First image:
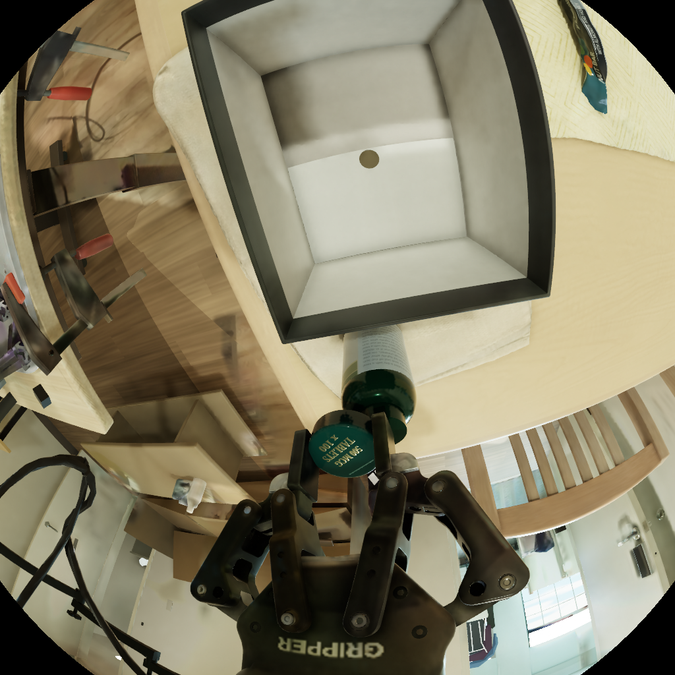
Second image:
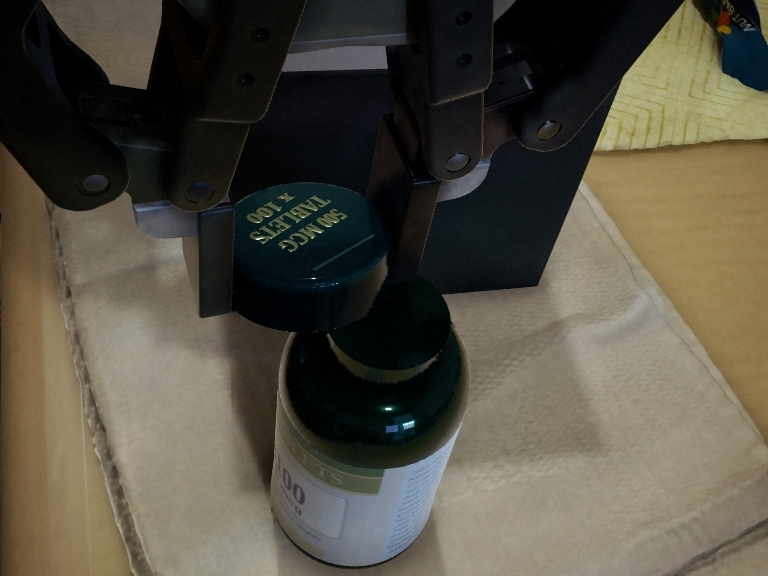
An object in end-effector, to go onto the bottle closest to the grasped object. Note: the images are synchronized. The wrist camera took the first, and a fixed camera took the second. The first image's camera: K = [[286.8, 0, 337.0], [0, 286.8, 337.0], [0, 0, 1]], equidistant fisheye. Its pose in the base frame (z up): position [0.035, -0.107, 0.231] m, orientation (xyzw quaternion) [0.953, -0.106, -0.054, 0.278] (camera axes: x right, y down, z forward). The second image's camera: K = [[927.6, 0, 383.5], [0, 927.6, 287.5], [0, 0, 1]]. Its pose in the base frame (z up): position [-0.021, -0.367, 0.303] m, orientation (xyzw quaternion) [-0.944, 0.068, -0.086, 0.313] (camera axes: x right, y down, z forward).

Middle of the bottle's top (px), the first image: (381, 433)
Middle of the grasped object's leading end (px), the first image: (347, 437)
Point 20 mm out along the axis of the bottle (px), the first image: (383, 461)
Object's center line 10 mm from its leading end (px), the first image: (345, 449)
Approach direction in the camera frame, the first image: [0.04, -0.54, 0.84]
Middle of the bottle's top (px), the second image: (388, 315)
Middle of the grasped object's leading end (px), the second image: (306, 276)
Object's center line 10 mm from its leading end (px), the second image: (305, 242)
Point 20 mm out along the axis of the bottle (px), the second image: (399, 263)
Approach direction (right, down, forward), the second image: [-0.12, 0.60, 0.79]
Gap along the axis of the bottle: 6.6 mm
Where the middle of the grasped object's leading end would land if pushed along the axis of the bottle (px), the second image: (304, 293)
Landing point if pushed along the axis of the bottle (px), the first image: (347, 428)
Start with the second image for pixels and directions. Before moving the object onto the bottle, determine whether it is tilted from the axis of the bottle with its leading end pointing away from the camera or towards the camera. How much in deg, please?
12 degrees towards
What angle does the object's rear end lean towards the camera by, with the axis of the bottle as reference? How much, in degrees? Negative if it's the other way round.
-12
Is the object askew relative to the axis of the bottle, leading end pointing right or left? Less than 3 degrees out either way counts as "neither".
Right
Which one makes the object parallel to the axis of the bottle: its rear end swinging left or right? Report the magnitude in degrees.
6 degrees right
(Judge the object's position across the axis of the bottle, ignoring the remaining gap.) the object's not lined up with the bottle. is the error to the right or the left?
to the left
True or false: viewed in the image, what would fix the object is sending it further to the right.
True
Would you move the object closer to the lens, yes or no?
Yes
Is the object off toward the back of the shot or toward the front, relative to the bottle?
Toward the back
